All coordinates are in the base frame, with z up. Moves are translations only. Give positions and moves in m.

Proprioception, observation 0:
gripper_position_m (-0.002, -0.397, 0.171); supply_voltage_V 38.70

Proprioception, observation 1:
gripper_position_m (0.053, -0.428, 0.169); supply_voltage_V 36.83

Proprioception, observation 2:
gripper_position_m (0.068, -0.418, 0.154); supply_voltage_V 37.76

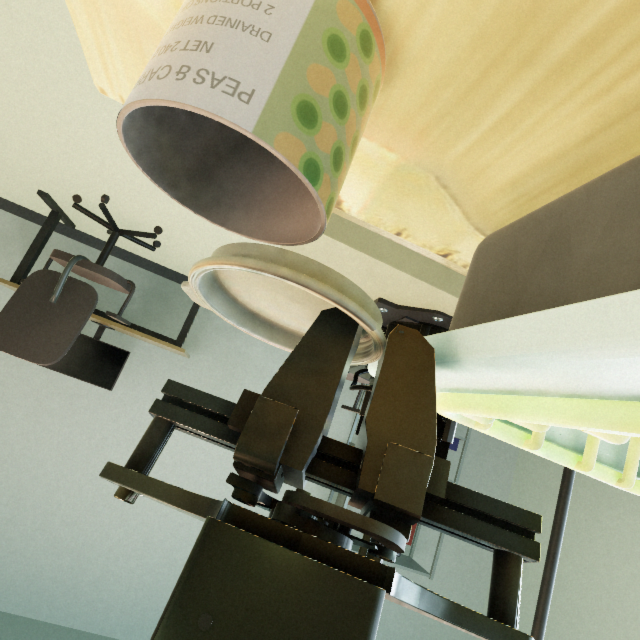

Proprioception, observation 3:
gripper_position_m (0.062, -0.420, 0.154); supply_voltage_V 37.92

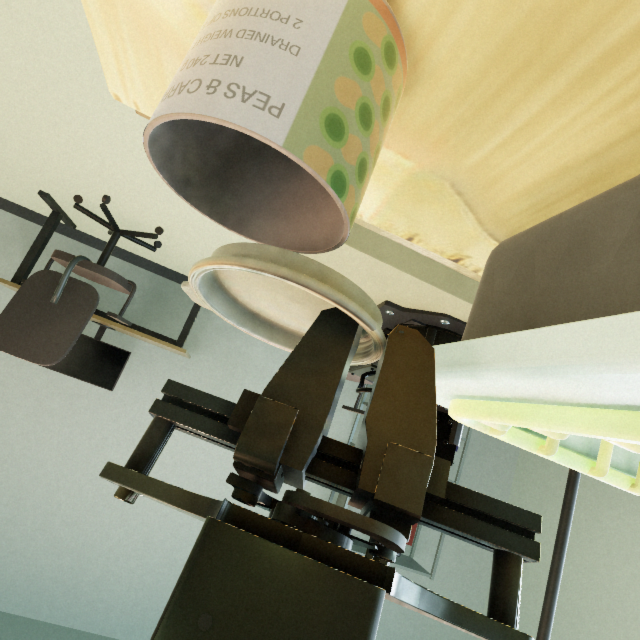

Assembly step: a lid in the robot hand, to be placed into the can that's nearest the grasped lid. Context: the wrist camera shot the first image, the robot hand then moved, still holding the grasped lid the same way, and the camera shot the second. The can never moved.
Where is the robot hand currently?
(0.062, -0.420, 0.154)
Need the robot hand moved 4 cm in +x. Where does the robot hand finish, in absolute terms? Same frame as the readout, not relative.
(0.102, -0.420, 0.154)
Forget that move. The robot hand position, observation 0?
(-0.002, -0.397, 0.171)
